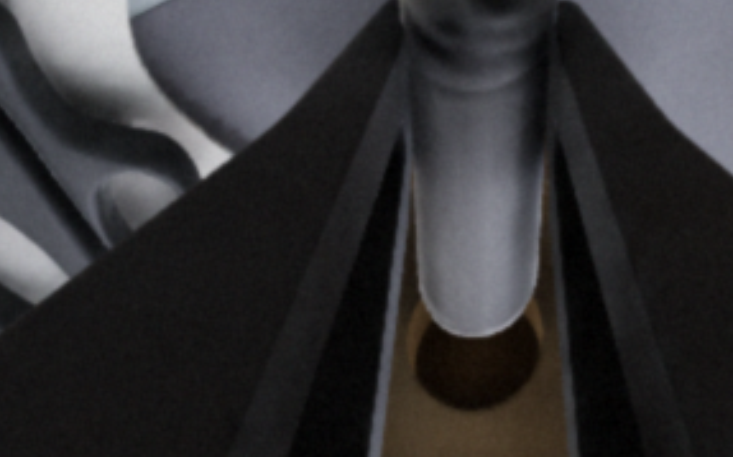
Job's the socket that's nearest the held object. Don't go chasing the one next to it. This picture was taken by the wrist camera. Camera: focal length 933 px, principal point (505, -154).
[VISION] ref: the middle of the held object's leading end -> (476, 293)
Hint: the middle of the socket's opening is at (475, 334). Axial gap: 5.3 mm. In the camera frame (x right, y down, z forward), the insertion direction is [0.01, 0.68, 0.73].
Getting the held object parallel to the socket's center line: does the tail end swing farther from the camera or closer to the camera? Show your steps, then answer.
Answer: Leading end at (476, 293)
50 mm back along its center line: (474, 17)
If it were straight, that would be at (459, 126)
The difference has a component of 116.0 px farther from the camera
At about 8.42 px/mm, that's 116.0 / 8.42 = 13.8 mm
Its tail end leans asin(13.8 / 50) = 16° that way, so its leading end points closer to the camera
=> Closer
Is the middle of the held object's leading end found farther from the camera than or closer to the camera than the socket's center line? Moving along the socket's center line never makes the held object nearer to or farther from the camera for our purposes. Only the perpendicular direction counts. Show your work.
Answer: Leading end at (476, 293), socket at (475, 334)
Gap along the axis ≈ 5.3 mm
Pushed straight in, it lands at (477, 305)
Its miss has a component of 27.7 px farther from the camera
Scale that way ≈ 7.57 px/mm
Offset = 27.7 / 7.57 = 3.7 mm
=> Farther
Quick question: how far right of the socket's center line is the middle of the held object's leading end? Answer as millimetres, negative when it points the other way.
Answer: 0.7
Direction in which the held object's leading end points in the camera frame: [-0.01, 0.86, 0.51]
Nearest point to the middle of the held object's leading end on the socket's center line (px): (473, 322)
